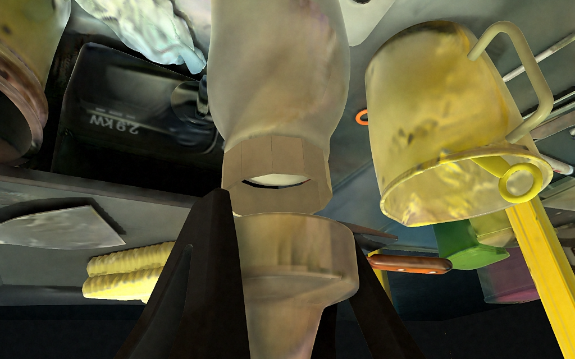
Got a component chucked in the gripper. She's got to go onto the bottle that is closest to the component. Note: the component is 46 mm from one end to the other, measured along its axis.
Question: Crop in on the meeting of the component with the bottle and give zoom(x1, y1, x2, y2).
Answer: zoom(100, 29, 430, 359)
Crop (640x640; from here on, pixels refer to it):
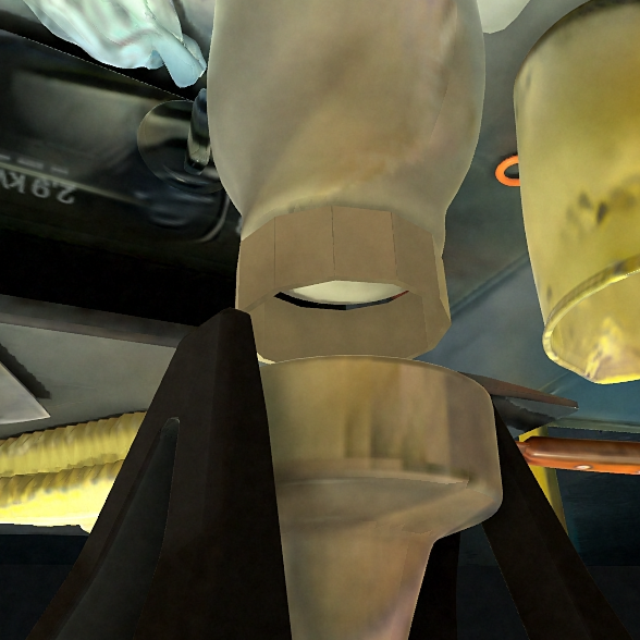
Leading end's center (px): [347, 407]
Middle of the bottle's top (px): [342, 331]
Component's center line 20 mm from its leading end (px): [354, 542]
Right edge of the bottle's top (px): [449, 326]
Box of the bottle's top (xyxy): [234, 276, 446, 374]
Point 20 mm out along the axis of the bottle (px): [347, 439]
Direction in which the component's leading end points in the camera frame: [-0.06, -0.86, 0.51]
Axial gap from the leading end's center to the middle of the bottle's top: 18.1 mm
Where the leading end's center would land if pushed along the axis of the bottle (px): [342, 304]

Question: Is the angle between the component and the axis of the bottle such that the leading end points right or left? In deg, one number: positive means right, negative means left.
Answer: 0

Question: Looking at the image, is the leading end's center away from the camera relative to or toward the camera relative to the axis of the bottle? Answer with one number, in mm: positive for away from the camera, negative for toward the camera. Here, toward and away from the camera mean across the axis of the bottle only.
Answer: -10.1

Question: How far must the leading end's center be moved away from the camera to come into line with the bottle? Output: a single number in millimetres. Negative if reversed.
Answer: +10.1

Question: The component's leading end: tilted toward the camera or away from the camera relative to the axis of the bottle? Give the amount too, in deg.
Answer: 1 degree away
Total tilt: 1 degree
